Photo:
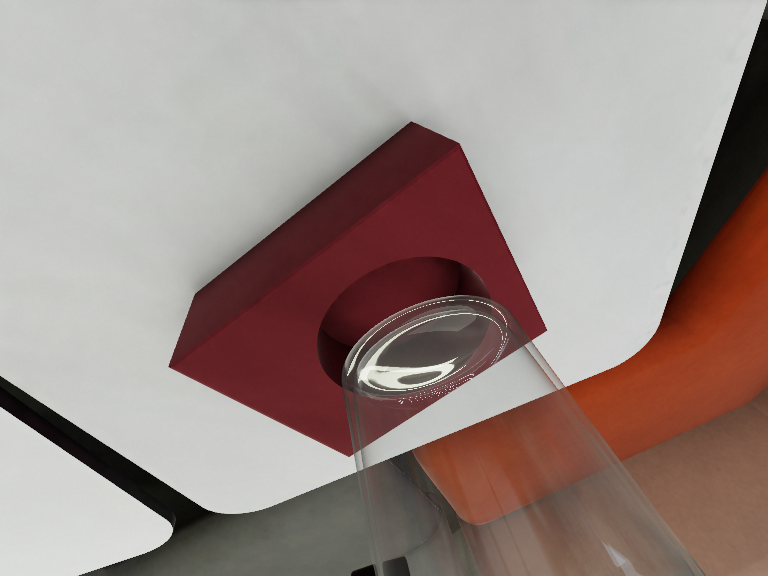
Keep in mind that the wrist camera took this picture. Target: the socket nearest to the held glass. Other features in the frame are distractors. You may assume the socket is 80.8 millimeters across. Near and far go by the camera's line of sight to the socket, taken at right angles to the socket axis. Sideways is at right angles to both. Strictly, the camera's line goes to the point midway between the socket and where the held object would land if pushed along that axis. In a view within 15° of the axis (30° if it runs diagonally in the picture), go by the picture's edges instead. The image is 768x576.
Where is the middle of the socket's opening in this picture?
(408, 336)
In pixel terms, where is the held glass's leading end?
(427, 353)
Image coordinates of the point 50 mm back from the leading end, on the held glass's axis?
(479, 475)
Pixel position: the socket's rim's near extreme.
(374, 269)
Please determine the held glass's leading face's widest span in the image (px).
173 px
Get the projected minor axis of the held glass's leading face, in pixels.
89 px
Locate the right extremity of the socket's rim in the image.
(490, 297)
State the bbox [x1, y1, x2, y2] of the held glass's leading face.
[343, 292, 506, 397]
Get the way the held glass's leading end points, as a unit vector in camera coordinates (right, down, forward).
[-0.26, -0.69, 0.68]
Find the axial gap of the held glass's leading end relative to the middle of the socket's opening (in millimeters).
8 mm
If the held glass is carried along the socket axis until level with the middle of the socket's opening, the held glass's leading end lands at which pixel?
(421, 341)
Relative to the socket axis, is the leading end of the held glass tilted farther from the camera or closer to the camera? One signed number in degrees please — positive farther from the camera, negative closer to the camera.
-9.9
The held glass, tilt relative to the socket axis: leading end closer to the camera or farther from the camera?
Closer
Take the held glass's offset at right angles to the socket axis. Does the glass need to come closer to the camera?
Yes.
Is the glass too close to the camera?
No.
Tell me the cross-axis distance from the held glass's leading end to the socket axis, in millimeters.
8 mm
